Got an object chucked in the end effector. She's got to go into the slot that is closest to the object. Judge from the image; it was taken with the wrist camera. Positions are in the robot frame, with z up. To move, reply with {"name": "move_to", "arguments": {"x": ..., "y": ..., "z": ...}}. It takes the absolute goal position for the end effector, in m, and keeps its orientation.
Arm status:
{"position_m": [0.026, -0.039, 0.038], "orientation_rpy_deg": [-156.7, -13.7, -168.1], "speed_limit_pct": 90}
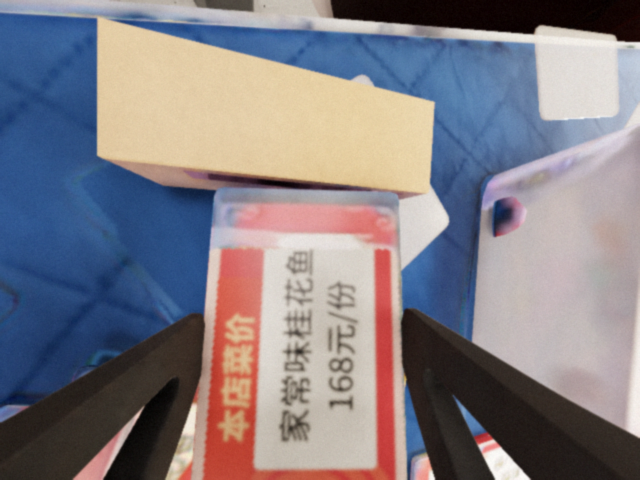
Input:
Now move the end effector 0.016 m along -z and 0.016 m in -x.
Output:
{"name": "move_to", "arguments": {"x": 0.010, "y": -0.039, "z": 0.022}}
